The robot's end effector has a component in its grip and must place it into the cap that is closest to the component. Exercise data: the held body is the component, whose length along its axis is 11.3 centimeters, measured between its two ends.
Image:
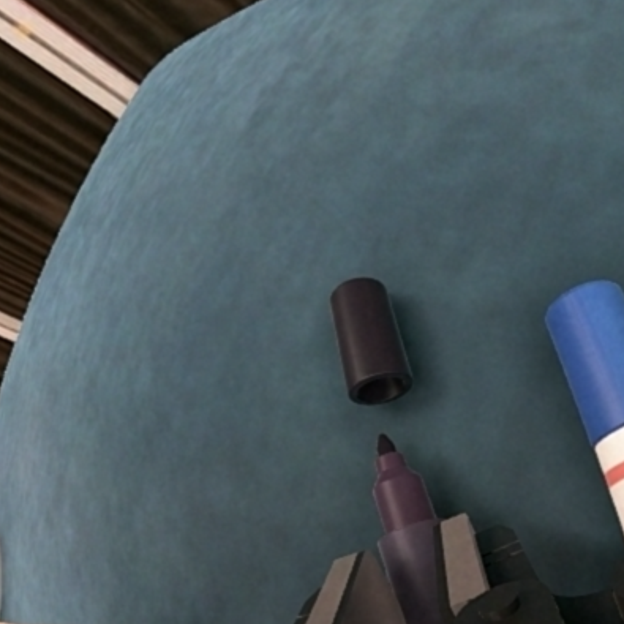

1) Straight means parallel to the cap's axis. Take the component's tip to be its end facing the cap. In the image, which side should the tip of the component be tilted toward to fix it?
Right

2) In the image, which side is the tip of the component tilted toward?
Left

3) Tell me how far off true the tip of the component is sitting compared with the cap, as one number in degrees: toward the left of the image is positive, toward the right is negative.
3°

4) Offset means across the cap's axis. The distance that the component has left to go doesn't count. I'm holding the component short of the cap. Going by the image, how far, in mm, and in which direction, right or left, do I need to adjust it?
2.7 mm, right

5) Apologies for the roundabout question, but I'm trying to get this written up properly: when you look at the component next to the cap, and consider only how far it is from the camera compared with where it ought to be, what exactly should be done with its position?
Move it farther from the camera

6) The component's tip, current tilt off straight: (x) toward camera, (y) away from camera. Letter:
y
